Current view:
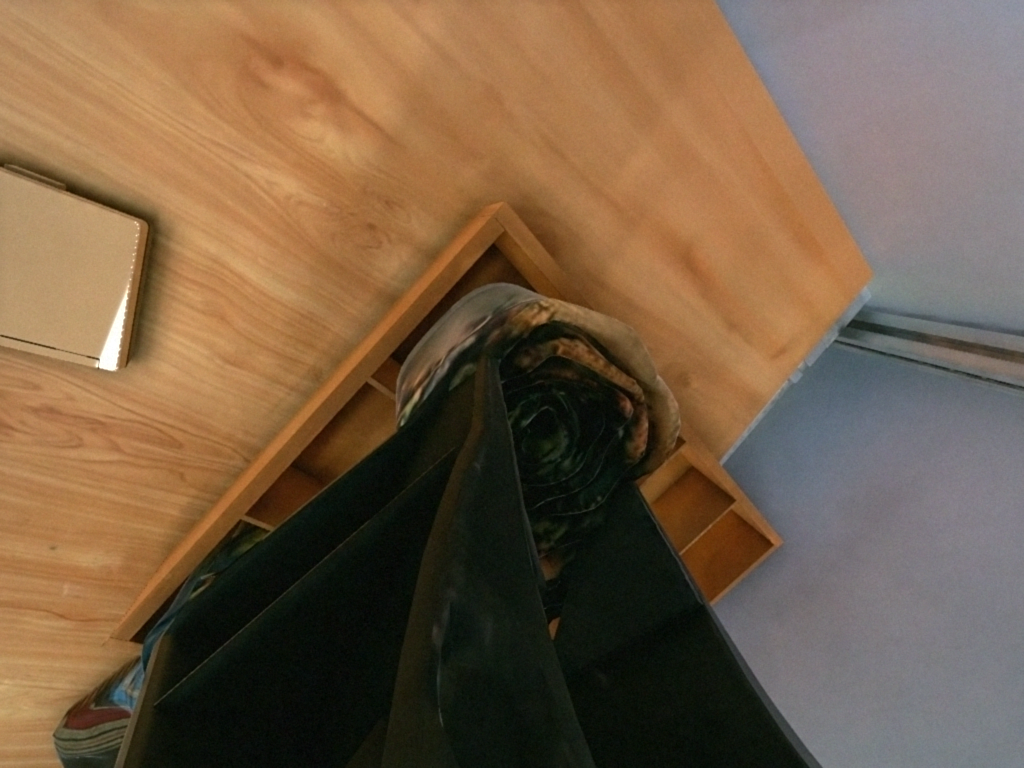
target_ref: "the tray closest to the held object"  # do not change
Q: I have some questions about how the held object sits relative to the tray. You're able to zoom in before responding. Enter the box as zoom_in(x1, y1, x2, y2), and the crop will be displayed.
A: zoom_in(300, 0, 810, 510)
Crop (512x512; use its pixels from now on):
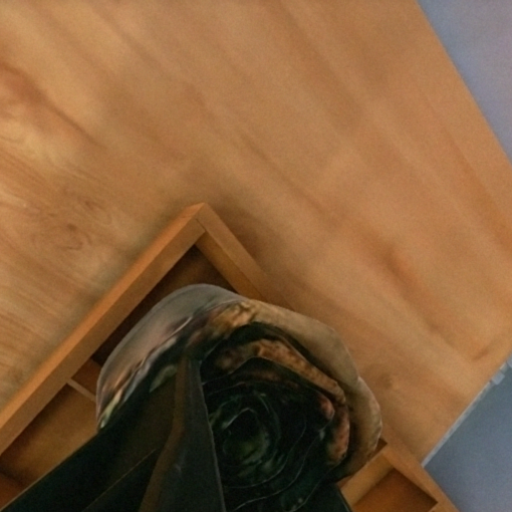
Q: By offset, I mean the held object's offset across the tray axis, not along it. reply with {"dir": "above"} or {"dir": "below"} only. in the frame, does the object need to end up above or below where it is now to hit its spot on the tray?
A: {"dir": "above"}
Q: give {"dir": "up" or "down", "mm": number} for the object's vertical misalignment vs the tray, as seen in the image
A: {"dir": "down", "mm": 7.3}
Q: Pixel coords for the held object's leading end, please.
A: (200, 385)
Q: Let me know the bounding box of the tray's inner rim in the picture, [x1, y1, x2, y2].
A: [68, 228, 316, 472]
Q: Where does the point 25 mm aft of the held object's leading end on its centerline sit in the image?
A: (216, 408)
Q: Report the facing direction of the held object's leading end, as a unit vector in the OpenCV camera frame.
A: [-0.29, -0.36, 0.89]
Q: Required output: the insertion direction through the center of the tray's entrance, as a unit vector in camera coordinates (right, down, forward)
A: [-0.28, -0.38, 0.88]
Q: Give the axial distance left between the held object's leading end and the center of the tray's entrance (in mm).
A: 3.1
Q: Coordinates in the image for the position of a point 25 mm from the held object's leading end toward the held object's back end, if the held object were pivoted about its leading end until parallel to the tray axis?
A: (216, 409)
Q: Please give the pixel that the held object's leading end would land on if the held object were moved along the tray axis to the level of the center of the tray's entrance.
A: (198, 383)
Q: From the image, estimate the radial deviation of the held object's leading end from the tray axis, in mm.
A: 7.9
